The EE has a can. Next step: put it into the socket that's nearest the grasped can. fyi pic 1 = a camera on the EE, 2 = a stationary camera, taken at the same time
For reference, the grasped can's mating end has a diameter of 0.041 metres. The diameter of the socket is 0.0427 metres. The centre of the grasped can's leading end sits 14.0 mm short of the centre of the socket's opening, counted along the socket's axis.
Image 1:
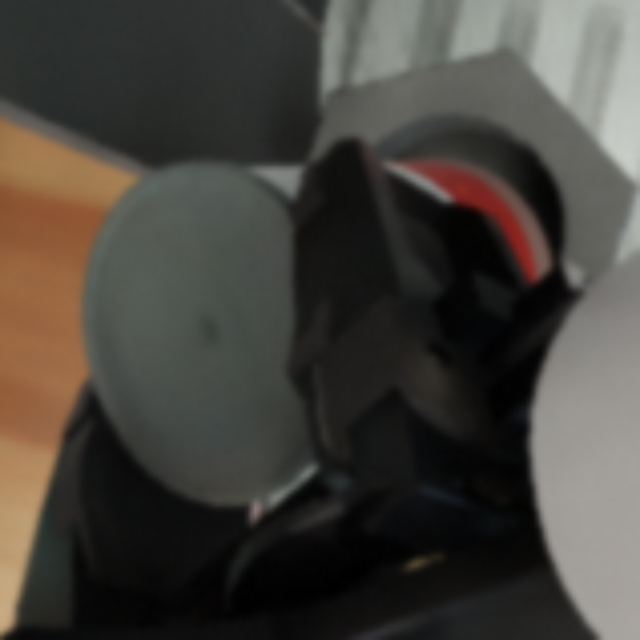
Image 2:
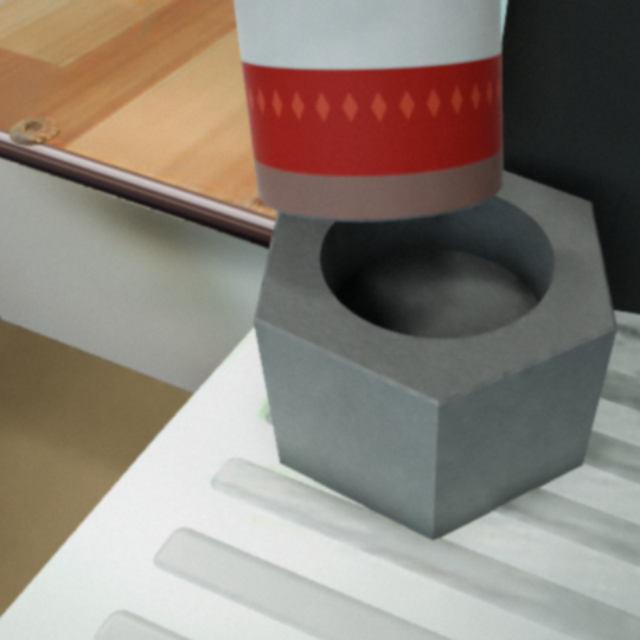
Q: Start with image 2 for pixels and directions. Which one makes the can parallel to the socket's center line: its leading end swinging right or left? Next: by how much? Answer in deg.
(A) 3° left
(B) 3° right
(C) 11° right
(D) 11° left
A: A
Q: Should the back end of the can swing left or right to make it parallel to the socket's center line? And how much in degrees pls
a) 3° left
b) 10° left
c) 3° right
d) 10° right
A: c
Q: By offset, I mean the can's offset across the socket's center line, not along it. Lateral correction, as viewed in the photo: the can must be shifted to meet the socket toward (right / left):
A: Right
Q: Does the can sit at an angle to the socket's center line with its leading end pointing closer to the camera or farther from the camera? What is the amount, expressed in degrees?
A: 22° closer
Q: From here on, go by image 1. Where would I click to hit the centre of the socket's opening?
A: [448, 229]
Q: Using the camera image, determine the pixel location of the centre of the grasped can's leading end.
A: [446, 280]
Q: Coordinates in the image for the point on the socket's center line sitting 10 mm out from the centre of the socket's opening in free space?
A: [439, 225]
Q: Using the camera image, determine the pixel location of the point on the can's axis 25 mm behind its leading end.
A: [364, 298]
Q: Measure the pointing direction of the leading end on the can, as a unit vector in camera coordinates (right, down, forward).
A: [0.54, -0.11, 0.84]
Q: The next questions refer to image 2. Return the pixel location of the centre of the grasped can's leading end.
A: [382, 188]
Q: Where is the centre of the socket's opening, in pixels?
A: [438, 254]
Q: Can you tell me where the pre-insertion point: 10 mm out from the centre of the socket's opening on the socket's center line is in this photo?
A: [440, 210]
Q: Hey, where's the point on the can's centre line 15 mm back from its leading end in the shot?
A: [376, 98]
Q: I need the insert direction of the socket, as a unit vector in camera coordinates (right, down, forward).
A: [-0.07, 0.69, 0.72]
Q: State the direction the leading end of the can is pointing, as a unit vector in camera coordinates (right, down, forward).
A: [0.01, 0.91, 0.41]
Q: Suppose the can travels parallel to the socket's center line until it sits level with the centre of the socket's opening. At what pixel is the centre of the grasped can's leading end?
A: [384, 251]
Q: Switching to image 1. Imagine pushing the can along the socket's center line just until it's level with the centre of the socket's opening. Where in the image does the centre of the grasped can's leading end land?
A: [458, 282]
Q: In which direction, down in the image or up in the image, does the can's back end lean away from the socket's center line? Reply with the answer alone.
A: Down
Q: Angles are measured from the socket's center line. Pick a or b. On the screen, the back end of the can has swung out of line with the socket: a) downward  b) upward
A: a
